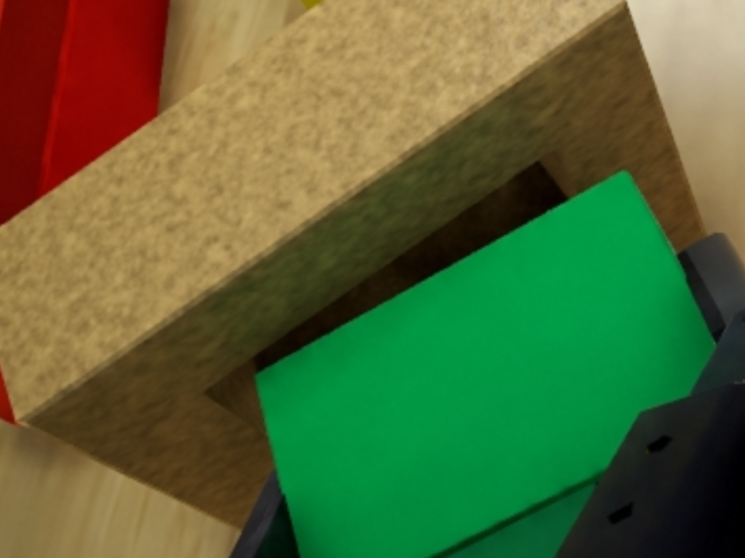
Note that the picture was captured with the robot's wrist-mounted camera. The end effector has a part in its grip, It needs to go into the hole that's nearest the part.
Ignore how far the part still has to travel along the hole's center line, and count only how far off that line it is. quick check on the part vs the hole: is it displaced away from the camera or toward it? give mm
toward the camera, 4 mm
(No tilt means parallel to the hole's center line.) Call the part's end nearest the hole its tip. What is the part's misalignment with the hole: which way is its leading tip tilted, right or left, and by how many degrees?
Right, 10 degrees
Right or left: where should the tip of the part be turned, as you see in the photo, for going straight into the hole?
left
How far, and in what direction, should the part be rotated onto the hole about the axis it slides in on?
4 degrees clockwise
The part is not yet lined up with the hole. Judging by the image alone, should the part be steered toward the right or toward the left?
Toward the left
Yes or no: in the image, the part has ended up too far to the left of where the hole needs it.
No
